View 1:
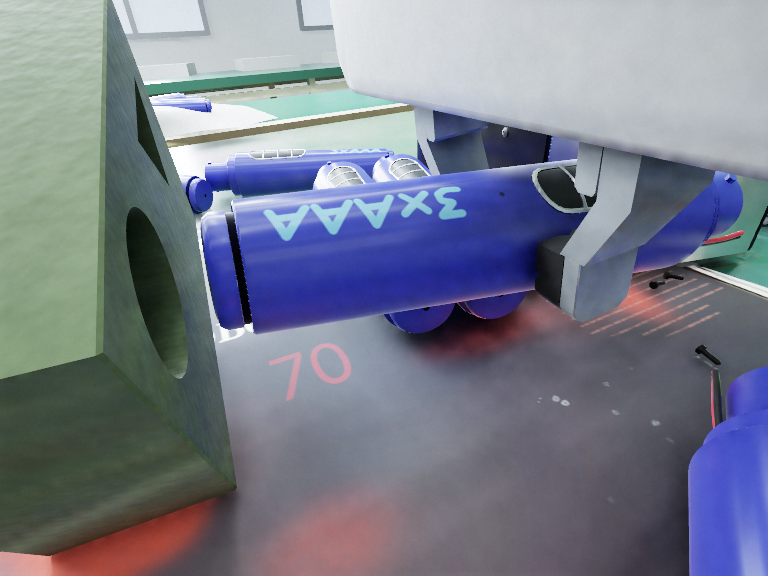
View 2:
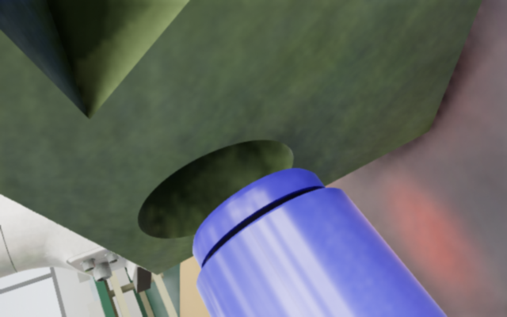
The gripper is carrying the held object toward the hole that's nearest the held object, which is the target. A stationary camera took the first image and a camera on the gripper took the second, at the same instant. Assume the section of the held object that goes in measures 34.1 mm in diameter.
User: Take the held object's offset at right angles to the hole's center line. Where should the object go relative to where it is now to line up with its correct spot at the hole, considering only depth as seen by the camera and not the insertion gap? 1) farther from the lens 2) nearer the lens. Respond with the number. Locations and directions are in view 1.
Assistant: 2
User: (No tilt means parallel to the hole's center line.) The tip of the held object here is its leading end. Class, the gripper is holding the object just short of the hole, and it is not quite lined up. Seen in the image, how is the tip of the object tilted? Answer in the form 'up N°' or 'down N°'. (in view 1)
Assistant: up 4°
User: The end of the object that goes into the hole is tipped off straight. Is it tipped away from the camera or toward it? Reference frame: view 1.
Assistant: toward
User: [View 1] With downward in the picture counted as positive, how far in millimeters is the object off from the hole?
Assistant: -2 mm
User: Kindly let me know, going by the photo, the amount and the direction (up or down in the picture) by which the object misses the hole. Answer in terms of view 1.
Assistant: Up, 2 mm
